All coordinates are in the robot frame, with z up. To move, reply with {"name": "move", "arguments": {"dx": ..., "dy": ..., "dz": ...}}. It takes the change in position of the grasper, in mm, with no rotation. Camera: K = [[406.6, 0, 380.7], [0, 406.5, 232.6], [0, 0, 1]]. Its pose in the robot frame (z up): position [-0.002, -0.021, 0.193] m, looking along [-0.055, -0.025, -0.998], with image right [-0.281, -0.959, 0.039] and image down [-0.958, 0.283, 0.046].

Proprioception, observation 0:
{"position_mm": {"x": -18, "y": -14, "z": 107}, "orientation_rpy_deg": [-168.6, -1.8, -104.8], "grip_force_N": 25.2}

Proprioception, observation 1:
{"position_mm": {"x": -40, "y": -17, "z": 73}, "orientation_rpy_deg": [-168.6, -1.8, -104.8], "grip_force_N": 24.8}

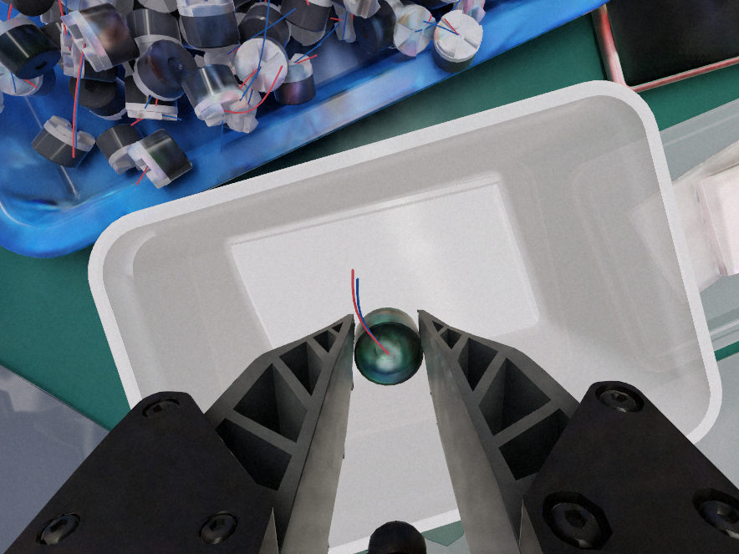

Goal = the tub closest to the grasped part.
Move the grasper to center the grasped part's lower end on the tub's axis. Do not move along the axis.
{"name": "move", "arguments": {"dx": -3, "dy": -9, "dz": 0}}
